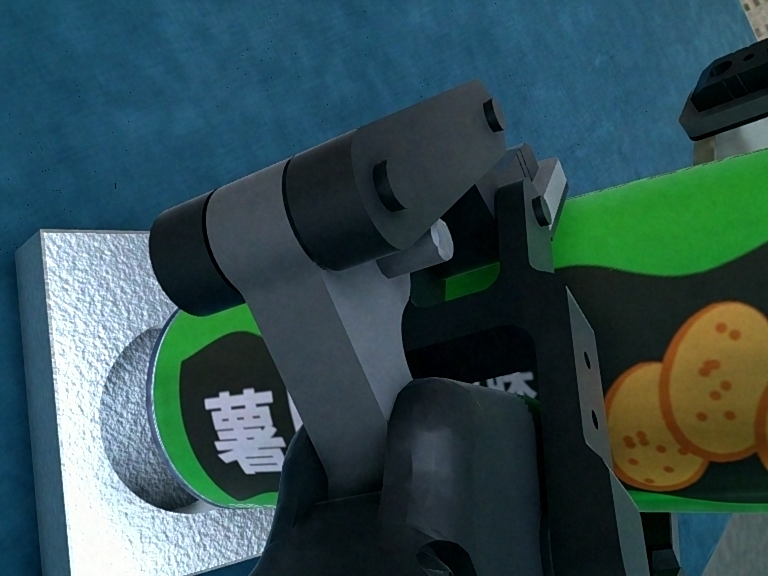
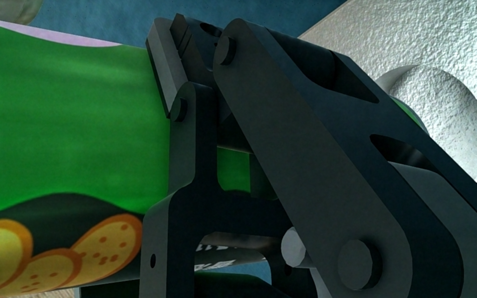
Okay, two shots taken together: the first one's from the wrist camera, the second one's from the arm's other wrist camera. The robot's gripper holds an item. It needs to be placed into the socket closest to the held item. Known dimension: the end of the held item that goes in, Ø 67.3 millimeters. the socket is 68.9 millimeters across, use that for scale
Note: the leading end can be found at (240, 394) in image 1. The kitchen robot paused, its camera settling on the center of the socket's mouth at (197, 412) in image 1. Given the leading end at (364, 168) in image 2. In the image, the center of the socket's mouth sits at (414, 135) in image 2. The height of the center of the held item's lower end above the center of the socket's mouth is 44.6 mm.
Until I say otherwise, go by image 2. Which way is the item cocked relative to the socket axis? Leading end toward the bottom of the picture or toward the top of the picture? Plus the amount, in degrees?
Down, 13°
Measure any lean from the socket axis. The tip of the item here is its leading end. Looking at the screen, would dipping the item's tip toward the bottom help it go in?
No
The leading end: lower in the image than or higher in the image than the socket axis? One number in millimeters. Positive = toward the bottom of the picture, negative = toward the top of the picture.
6.7
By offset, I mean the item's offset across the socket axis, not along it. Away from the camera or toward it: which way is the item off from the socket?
away
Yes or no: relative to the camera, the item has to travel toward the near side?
Yes
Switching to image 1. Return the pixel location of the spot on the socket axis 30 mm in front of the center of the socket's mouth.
(238, 406)
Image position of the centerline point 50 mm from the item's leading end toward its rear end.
(367, 378)
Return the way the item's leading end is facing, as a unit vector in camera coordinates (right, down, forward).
[-0.79, 0.17, 0.59]
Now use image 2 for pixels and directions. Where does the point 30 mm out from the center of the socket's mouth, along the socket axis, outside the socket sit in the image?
(382, 146)
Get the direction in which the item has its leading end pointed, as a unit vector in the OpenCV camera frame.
[0.77, 0.04, 0.64]
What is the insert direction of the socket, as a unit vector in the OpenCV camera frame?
[0.72, -0.18, 0.67]
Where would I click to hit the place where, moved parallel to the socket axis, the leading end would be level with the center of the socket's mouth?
(413, 149)
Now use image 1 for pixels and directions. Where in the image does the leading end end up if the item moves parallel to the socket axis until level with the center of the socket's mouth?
(179, 405)
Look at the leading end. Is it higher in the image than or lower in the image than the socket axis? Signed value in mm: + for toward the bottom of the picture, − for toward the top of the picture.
-3.7
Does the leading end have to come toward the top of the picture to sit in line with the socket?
No
